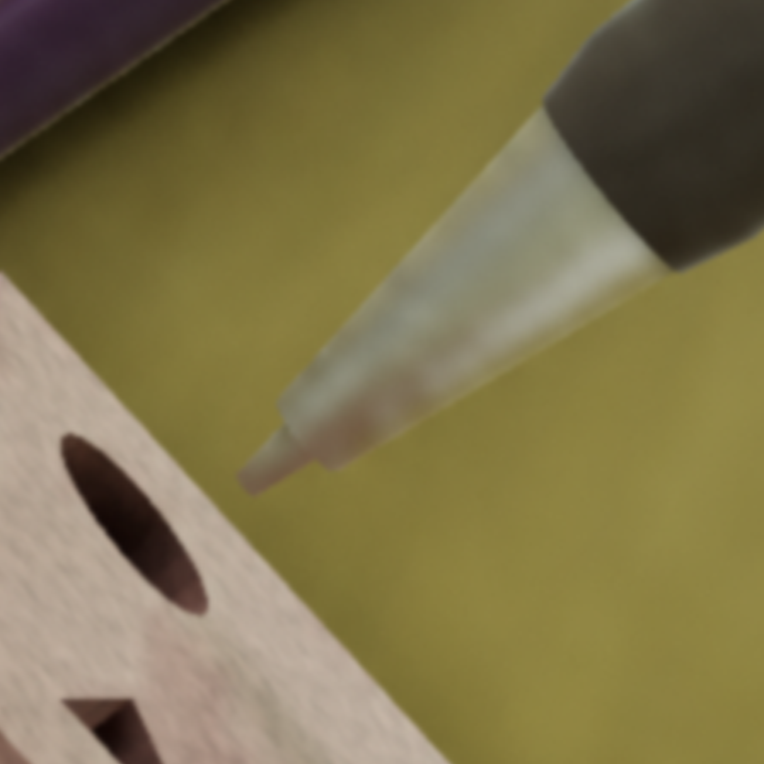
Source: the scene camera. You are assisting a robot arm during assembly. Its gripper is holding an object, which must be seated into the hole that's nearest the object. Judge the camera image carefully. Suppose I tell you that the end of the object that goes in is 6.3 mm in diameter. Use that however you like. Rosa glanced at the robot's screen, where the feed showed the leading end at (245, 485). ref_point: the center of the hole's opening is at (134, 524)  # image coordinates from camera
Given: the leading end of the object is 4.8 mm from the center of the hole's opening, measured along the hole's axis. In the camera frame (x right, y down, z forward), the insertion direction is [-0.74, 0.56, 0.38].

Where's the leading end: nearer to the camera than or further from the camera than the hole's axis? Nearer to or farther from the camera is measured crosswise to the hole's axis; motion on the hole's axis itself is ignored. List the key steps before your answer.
Leading end at (245, 485), hole at (134, 524)
Gap along the axis ≈ 4.8 mm
Pushed straight in, it lands at (154, 558)
Its miss has a component of 5.6 px nearer to the camera
Scale that way ≈ 6.03 px/mm
Offset = 5.6 / 6.03 = 0.9 mm
Answer: nearer

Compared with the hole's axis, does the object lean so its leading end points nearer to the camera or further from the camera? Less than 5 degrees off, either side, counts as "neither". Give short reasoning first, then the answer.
If it were straight, the object would be seen about 77° from end-on
It's seen about 78° from end-on
Its tail end leans 78 - 77 = 1° further from the camera, so its leading end points nearer to the camera
Answer: neither

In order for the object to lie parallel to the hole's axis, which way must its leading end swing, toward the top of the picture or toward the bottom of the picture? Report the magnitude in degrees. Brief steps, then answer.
Leading end at (245, 485)
20 mm back along its center line: (638, 160)
If it were straight, that would be at (643, 167)
The difference has a component of 8.3 px toward the top of the picture
At about 25.8 px/mm, that's 8.3 / 25.8 = 0.3 mm
Its tail end leans asin(0.3 / 20) = 1° that way, so its leading end points toward the bottom of the picture
Answer: 1 degree up

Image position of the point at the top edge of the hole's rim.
(63, 434)

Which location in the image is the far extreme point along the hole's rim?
(156, 507)

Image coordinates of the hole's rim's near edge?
(111, 542)

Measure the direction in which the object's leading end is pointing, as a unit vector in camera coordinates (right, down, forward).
[-0.73, 0.58, 0.37]
